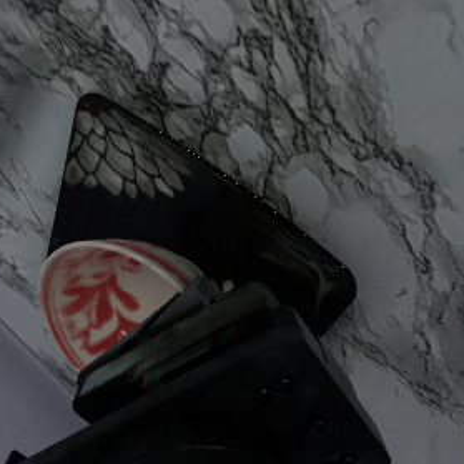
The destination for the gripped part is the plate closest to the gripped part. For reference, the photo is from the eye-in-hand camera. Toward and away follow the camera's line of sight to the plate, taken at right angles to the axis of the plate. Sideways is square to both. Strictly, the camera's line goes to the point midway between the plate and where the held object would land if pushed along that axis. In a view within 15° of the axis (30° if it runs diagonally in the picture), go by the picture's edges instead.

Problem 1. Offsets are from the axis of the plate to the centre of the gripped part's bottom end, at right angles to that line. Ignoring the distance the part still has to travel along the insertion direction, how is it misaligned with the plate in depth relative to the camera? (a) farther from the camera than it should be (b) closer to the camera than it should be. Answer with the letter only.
b
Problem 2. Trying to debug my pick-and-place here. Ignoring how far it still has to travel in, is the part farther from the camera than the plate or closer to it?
Closer
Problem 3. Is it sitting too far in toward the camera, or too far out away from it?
Too far in toward the camera
